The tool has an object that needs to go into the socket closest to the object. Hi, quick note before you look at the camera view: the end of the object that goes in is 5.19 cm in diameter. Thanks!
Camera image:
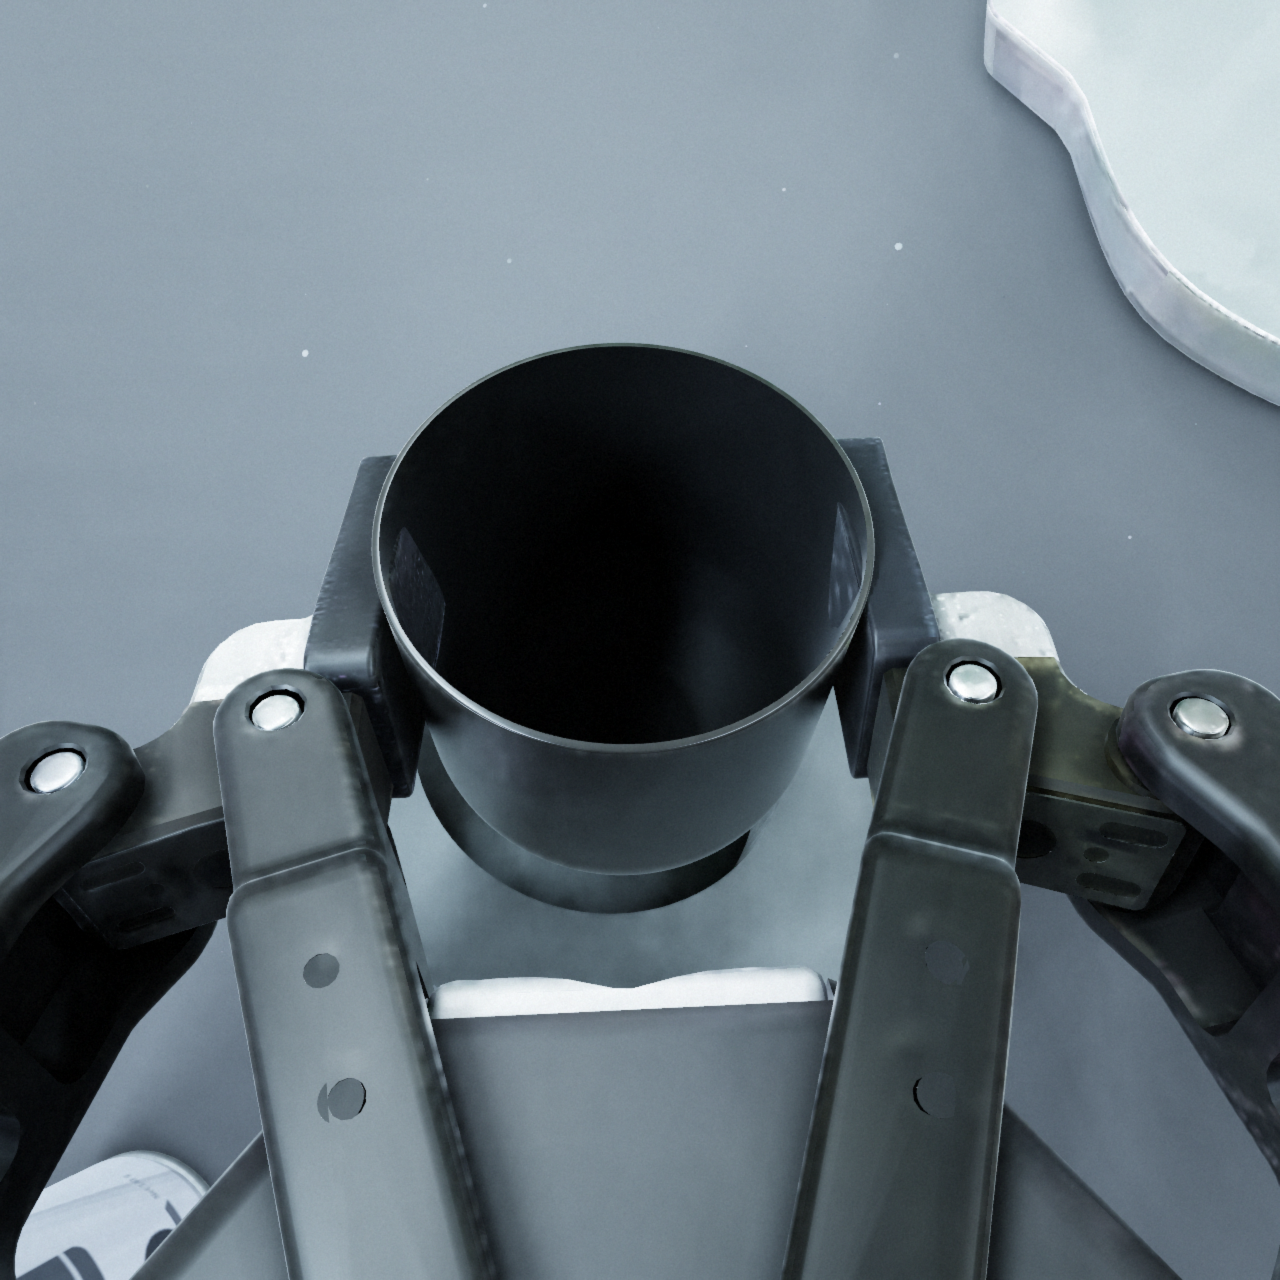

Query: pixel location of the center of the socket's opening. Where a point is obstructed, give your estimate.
(605, 724)
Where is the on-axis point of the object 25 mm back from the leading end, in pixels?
(622, 654)
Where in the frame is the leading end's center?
(621, 737)
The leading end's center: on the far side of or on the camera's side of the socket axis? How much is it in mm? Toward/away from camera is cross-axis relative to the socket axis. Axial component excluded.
3.0 mm to the camera's side
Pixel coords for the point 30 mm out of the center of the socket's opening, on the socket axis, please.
(637, 631)
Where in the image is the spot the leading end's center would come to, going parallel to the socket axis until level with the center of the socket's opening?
(617, 748)
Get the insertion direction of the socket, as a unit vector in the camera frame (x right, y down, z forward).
[-0.16, 0.47, 0.87]
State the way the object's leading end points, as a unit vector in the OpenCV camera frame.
[-0.02, 0.50, 0.86]
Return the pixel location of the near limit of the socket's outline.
(540, 901)
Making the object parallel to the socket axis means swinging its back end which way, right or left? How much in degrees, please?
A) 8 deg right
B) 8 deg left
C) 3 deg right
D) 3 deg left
A
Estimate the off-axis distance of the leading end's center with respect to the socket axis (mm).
4.3
